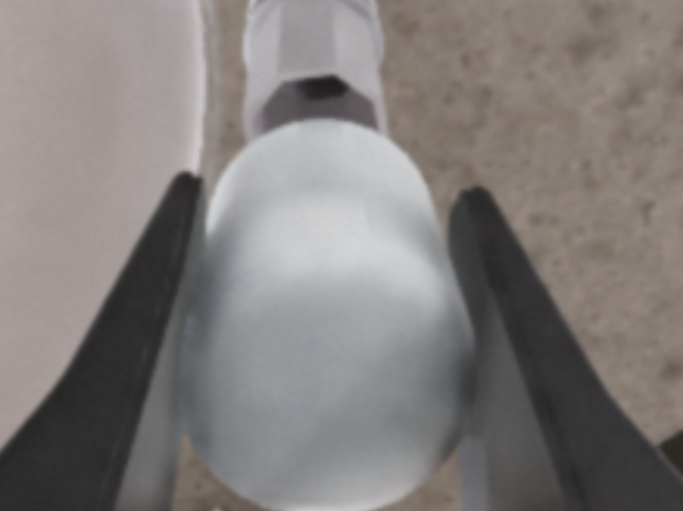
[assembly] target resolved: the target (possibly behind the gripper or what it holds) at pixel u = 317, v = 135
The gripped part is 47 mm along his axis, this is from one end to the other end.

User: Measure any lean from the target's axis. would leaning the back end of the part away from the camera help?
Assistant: yes
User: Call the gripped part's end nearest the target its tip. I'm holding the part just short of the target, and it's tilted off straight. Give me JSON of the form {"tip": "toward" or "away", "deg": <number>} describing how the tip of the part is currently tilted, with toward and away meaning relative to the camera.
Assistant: {"tip": "away", "deg": 6}
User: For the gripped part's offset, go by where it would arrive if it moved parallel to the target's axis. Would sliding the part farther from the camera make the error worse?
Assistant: No
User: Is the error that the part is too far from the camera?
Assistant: No
